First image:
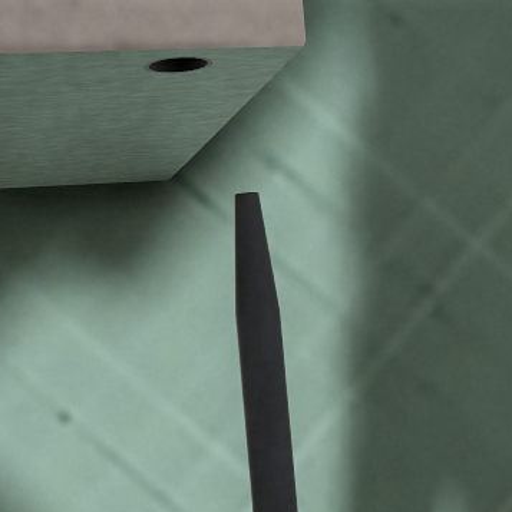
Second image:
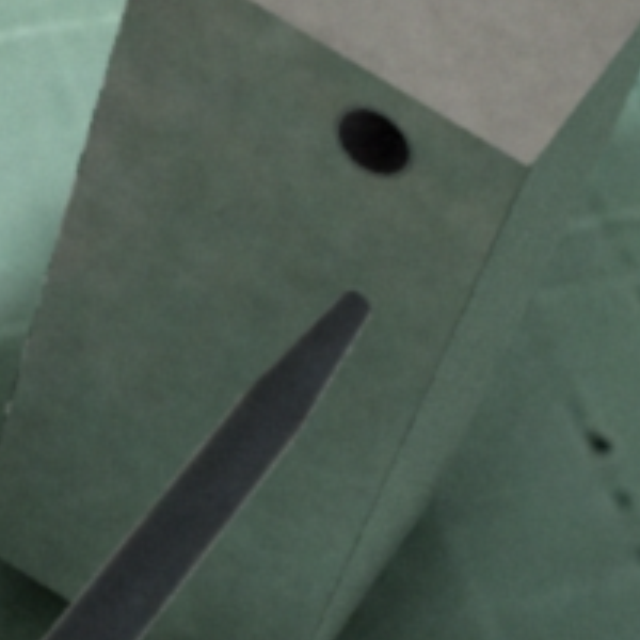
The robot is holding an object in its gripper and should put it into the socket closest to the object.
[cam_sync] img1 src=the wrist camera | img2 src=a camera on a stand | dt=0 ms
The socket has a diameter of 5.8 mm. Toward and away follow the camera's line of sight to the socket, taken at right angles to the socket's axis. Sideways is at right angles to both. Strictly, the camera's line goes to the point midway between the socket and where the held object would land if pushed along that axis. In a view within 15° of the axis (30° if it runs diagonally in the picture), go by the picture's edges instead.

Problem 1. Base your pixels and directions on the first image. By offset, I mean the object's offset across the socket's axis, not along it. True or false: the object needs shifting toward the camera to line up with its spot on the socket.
True
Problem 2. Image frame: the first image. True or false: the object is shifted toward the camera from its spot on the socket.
False
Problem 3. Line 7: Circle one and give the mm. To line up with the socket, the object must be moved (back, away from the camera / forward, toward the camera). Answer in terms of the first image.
Forward, toward the camera, 3.3 mm
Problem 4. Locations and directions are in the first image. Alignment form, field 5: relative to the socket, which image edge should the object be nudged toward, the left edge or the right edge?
Left edge
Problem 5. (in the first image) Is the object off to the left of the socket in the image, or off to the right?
It's off to the right.
